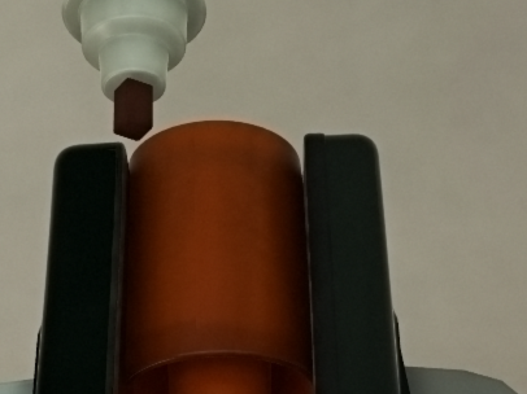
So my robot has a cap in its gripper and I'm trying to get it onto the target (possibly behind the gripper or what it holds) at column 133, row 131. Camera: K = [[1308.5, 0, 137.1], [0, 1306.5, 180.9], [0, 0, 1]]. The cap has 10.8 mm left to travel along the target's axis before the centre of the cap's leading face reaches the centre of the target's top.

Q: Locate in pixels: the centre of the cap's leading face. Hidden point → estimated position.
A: [213, 167]
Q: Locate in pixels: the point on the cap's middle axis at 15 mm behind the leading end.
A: [217, 294]
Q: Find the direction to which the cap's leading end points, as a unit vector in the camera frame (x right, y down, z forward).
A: [0.01, -0.85, 0.53]
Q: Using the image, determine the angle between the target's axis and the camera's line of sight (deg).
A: 56
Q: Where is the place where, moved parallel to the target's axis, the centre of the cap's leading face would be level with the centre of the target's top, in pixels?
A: [211, 84]
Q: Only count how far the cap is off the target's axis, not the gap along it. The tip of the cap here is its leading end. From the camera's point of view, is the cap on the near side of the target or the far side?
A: The near side.
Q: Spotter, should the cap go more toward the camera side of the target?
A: No
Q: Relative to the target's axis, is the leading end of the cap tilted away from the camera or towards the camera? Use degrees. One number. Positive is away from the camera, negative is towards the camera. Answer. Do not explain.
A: 0
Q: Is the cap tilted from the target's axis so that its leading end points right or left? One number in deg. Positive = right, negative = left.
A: 0
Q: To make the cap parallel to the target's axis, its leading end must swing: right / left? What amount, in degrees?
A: 0 deg
